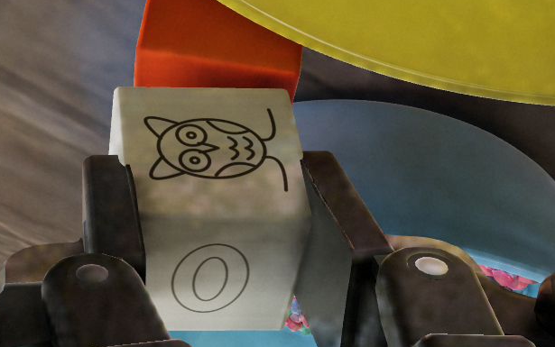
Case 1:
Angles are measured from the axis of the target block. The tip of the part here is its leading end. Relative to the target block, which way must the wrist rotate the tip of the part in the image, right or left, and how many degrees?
Right, 12 degrees
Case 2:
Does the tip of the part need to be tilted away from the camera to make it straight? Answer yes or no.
no
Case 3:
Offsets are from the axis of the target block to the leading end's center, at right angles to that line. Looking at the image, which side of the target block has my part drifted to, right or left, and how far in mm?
Left, 2.2 mm
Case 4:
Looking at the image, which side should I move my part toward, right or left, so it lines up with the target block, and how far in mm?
Right, 2.2 mm
